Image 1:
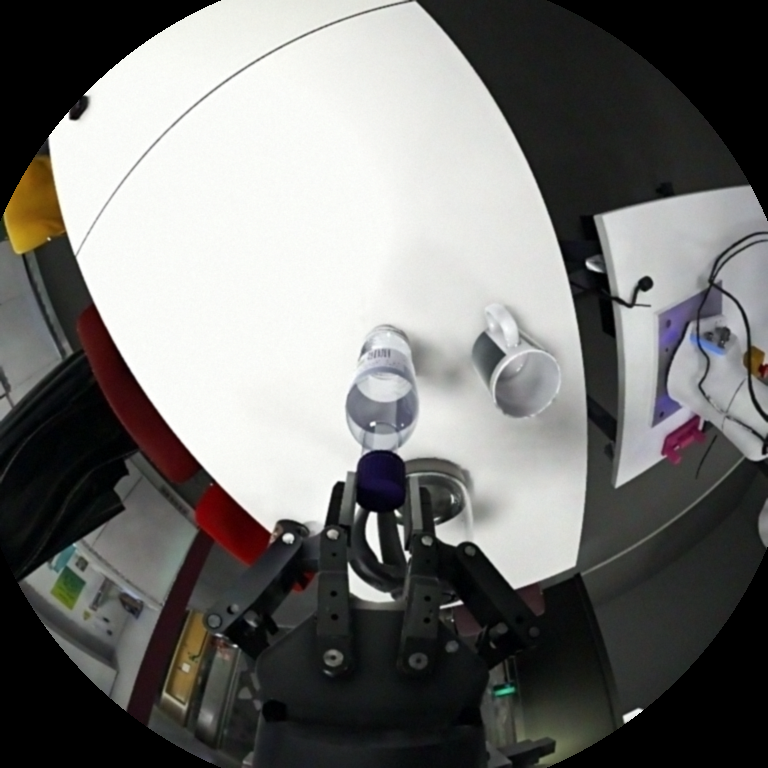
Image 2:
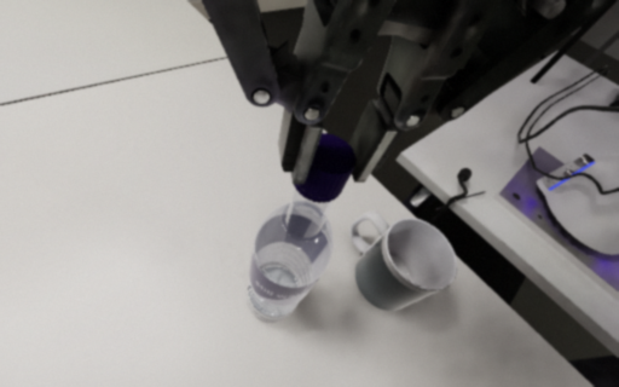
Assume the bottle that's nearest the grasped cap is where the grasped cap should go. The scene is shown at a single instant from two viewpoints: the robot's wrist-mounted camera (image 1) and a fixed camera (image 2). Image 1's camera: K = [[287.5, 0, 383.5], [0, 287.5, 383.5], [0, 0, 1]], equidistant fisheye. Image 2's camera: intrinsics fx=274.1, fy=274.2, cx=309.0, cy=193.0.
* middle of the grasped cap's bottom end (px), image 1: [381, 467]
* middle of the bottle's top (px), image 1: [380, 439]
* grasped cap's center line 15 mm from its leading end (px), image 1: [380, 485]
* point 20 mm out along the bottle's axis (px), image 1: [379, 458]
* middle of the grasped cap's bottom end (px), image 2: [317, 182]
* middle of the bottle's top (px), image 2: [304, 219]
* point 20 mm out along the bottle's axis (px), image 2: [311, 203]
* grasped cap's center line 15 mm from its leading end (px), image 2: [324, 165]
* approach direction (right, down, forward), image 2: [-0.22, 0.56, 0.80]
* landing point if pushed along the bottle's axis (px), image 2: [305, 212]
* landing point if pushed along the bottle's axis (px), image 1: [382, 433]
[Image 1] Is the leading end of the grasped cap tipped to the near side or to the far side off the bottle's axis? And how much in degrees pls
1° to the far side
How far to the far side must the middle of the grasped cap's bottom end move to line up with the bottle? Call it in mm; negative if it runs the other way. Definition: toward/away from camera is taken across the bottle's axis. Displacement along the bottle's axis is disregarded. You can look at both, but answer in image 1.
5.6
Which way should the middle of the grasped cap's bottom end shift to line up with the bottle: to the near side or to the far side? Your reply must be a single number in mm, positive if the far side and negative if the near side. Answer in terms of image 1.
5.6
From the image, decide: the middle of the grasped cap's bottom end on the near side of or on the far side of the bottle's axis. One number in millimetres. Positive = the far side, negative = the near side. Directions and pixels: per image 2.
5.5
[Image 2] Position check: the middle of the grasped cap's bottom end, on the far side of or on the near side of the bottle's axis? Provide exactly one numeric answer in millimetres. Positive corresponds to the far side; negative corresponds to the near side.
5.5
